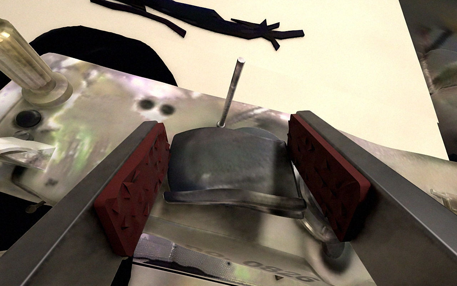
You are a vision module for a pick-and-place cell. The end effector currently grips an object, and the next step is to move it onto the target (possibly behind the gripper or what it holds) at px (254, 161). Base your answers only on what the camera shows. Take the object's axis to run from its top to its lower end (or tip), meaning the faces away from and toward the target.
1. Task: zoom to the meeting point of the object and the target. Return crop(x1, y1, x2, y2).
crop(80, 6, 360, 286)
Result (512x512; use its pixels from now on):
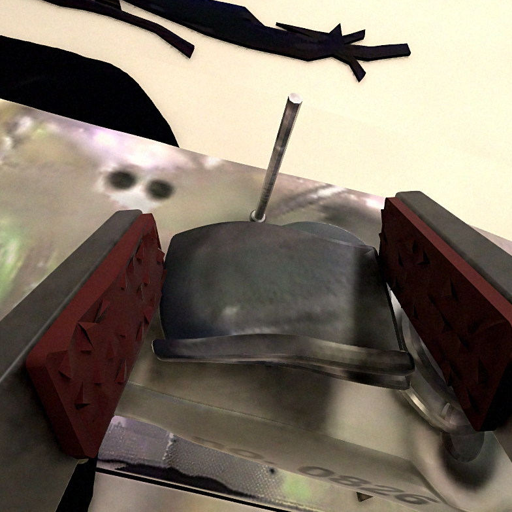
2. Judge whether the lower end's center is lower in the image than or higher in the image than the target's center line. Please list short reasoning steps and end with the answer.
Lower end at (278, 293), target at (318, 284)
Gap along the axis ≈ 14.4 mm
Pushed straight on, it lands at (267, 310)
Its miss has a component of 28.3 px down in the image
Scale that way ≈ 3.82 px/mm
Offset = 28.3 / 3.82 = 7.4 mm
=> lower
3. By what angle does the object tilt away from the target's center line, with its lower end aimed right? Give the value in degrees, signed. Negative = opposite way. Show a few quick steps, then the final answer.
Lower end at (278, 293)
10 mm back along its center line: (277, 272)
If it were straight, that would be at (288, 276)
The difference has a component of 10.7 px left
At about 5.35 px/mm, that's 10.7 / 5.35 = 2.0 mm
Its top leans asin(2.0 / 10) = 12° that way, so its lower end points right
=> 12
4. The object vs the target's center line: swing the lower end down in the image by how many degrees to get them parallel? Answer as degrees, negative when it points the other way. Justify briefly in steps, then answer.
Lower end at (278, 293)
10 mm back along its center line: (277, 272)
If it were straight, that would be at (288, 276)
The difference has a component of 4.2 px up in the image
At about 5.13 px/mm, that's 4.2 / 5.13 = 0.8 mm
Its top leans asin(0.8 / 10) = 5° that way, so its lower end points down in the image
=> -5
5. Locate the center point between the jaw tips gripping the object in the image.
(271, 241)
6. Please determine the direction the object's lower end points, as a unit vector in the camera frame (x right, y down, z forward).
[0.03, 0.49, 0.87]
